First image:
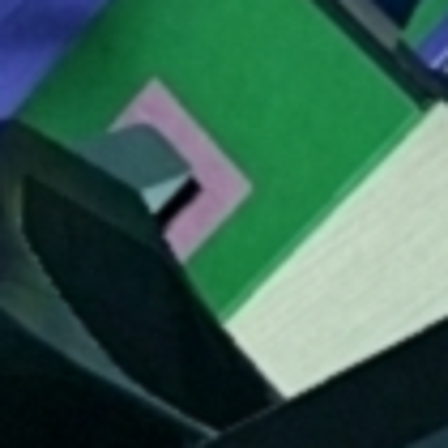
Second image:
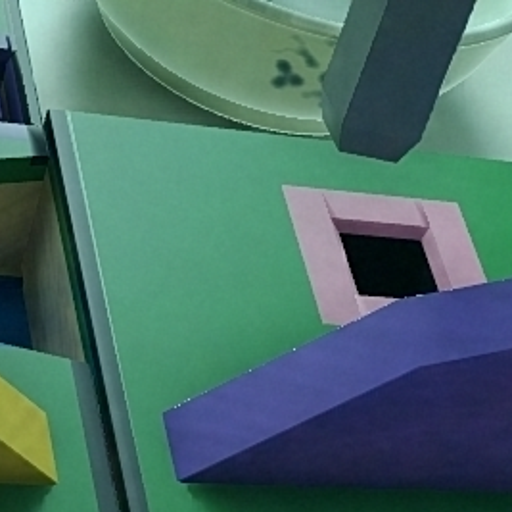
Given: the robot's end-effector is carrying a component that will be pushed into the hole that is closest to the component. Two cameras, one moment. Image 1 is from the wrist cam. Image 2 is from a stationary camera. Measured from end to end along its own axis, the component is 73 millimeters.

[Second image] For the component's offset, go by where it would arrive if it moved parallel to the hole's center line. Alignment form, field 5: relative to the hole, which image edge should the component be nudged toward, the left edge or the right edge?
Right edge

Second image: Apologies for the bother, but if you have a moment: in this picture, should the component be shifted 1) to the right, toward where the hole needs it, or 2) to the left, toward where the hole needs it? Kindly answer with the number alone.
1

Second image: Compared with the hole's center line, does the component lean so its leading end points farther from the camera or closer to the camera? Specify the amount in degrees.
Closer, 12 degrees

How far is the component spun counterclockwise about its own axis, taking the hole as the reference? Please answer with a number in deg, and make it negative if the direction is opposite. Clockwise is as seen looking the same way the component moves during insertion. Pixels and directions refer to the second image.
-2
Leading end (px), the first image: (159, 165)
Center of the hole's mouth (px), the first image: (152, 186)
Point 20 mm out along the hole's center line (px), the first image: (83, 181)
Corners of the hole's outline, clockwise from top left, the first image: (153, 129), (203, 187), (151, 244), (102, 186)
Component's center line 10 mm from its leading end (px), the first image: (129, 176)
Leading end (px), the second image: (359, 142)
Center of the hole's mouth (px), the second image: (393, 260)
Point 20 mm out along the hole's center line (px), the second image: (448, 134)
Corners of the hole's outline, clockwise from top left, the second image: (335, 220), (427, 229), (452, 299), (357, 292)
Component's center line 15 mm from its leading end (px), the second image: (403, 28)
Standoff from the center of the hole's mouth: 13.9 mm
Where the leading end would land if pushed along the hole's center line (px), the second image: (324, 229)
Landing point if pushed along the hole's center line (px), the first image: (203, 170)

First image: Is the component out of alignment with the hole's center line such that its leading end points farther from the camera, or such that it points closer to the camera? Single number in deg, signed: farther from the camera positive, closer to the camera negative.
5

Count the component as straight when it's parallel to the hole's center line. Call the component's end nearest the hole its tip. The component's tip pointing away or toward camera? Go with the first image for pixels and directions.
away
